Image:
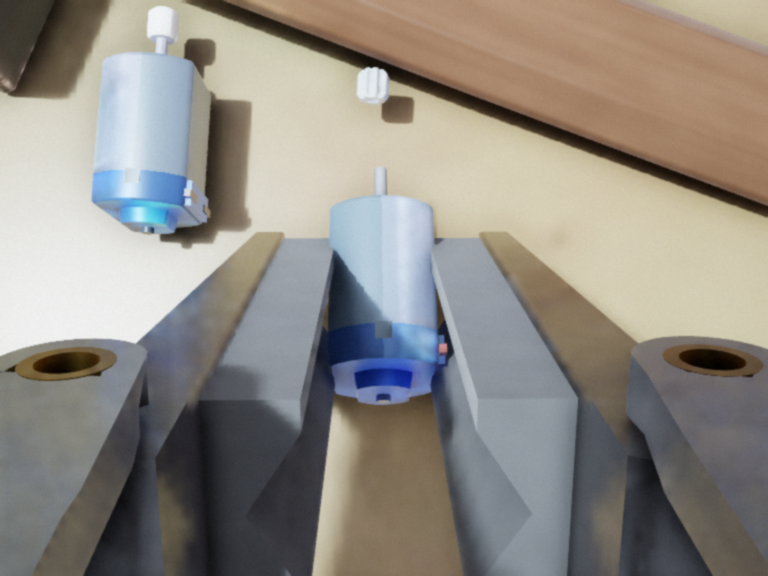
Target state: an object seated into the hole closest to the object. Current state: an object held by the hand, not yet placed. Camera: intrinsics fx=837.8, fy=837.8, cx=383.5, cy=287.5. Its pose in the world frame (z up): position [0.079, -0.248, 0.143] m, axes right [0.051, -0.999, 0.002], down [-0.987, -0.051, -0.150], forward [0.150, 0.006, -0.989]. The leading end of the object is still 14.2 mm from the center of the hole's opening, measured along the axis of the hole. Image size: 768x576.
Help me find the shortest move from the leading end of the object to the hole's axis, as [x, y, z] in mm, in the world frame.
[0.0, 2.1, -8.7]
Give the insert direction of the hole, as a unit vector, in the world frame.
[1.00, 0.00, 0.00]
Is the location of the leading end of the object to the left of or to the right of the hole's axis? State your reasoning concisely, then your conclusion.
Leading end at (380, 168), hole at (372, 100)
Gap along the axis ≈ 14.2 mm
Pushed straight in, it lands at (385, 80)
Its miss has a component of 11.6 px to the right
Scale that way ≈ 6.23 px/mm
Offset = 11.6 / 6.23 = 1.9 mm
=> right
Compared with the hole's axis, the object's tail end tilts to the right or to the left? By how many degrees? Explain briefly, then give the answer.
Leading end at (380, 168)
30 mm back along its center line: (382, 355)
If it were straight, that would be at (369, 365)
The difference has a component of 11.8 px to the right
At about 6.99 px/mm, that's 11.8 / 6.99 = 1.7 mm
Its tail end leans asin(1.7 / 30) = 3° that way, so its leading end points to the left
=> right, 3°
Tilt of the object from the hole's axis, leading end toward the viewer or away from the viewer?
away
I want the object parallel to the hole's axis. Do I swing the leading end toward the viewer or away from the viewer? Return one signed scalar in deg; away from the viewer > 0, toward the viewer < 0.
-15
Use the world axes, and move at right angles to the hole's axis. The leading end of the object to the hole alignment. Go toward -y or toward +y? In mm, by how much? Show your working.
Move to the right ≈ -1.9 mm, along [0.00, -1.00, -0.03]
Move away from the viewer ≈ 8.7 mm, along [0.00, 0.03, -1.00]
y: -1.9 × -1.0 + 8.7 × 0.03 = 2.2 mm
=> +y, 2.2 mm
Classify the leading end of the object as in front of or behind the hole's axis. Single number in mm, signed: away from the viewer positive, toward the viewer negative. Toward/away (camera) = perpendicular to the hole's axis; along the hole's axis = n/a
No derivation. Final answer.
-8.7
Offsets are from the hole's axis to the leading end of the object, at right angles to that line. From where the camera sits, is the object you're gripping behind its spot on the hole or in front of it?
In front
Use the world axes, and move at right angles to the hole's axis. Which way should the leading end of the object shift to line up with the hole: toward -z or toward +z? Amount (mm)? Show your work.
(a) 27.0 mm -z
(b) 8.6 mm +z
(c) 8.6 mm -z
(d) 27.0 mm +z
Move to the right ≈ -1.9 mm, along [0.00, -1.00, -0.03]
Move away from the viewer ≈ 8.7 mm, along [0.00, 0.03, -1.00]
z: -1.9 × -0.03 + 8.7 × -1.0 = -8.6 mm
=> c
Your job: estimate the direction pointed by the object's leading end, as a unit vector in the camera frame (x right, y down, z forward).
[-0.01, -0.92, 0.40]
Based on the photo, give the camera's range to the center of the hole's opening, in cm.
14.2 cm
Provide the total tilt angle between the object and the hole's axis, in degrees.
15°
